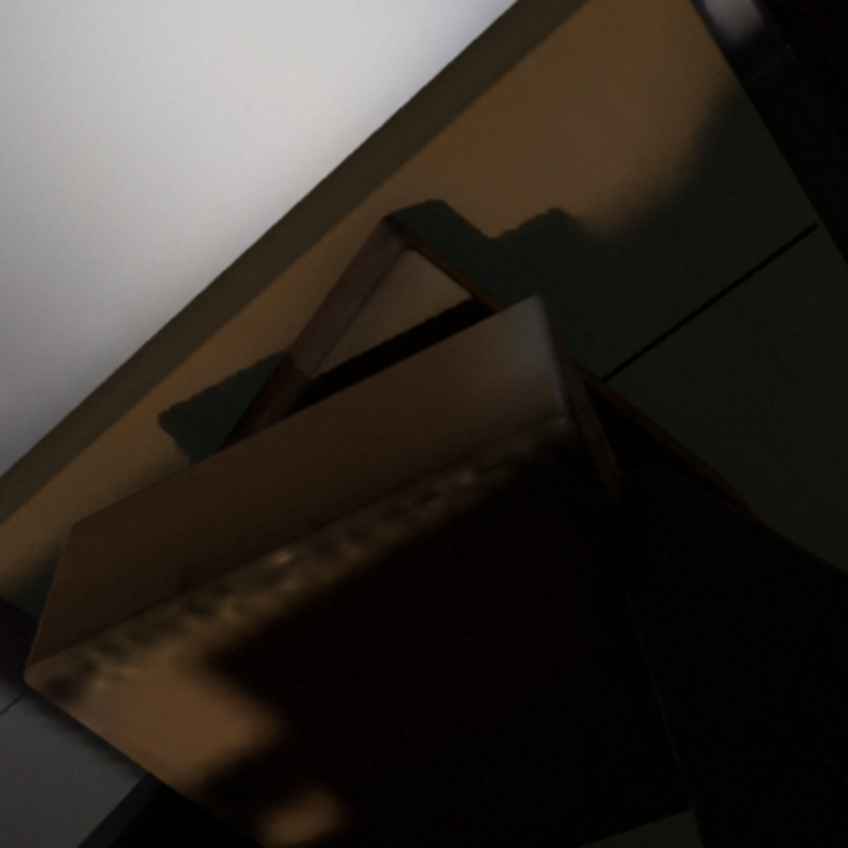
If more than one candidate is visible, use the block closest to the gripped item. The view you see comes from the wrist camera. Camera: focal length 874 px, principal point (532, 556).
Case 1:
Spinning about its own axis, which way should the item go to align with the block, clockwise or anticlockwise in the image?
It should go anticlockwise.

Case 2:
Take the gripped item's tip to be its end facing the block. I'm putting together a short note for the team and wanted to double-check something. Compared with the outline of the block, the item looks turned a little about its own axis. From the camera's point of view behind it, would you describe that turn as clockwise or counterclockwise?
Clockwise

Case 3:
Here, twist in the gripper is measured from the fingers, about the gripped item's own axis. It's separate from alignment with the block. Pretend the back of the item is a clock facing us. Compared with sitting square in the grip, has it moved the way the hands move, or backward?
It has moved the way the hands move, 9.6°.

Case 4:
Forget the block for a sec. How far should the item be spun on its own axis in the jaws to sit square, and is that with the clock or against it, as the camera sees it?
9.6 degrees against the clock

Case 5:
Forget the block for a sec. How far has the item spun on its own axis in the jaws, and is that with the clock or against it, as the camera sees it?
9.6 degrees with the clock

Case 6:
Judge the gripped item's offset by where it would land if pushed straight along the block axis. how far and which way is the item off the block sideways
4.0 mm left

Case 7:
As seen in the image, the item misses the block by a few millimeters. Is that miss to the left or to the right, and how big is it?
To the left, 4.0 mm

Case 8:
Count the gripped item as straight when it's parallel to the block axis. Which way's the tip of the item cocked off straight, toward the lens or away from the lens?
Toward
